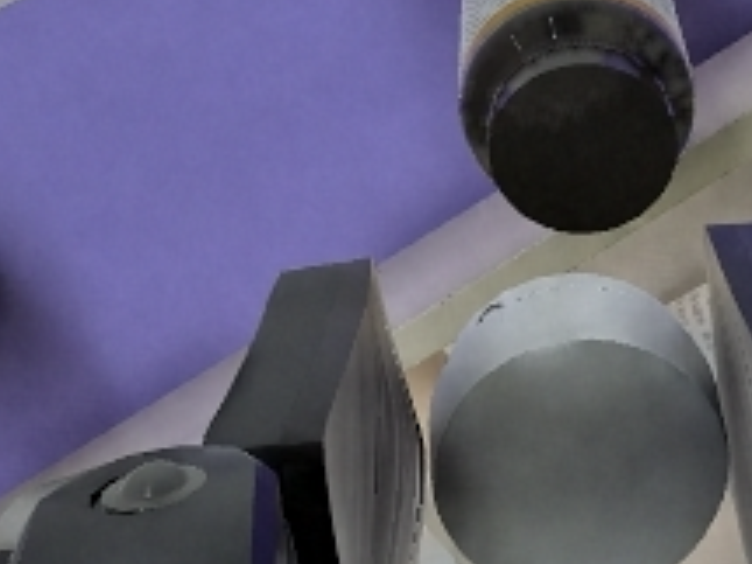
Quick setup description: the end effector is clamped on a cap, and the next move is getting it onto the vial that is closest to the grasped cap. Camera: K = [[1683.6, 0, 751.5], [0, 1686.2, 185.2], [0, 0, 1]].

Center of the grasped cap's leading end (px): (572, 394)
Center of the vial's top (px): (584, 151)
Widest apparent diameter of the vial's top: 190 px
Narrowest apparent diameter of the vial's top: 169 px
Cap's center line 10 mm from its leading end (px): (580, 453)
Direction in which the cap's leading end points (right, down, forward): [-0.15, -0.31, 0.94]
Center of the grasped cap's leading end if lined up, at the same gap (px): (606, 347)
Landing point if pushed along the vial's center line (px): (556, 191)
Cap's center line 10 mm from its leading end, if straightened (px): (578, 470)

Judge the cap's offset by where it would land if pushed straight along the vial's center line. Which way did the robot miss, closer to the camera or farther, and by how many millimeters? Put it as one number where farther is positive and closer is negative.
+4.0 mm

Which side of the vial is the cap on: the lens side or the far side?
the far side

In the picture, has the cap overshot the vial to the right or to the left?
It has overshot to the left.

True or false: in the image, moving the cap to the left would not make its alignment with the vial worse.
False

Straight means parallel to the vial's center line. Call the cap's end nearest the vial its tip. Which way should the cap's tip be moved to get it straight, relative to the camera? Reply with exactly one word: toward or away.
toward
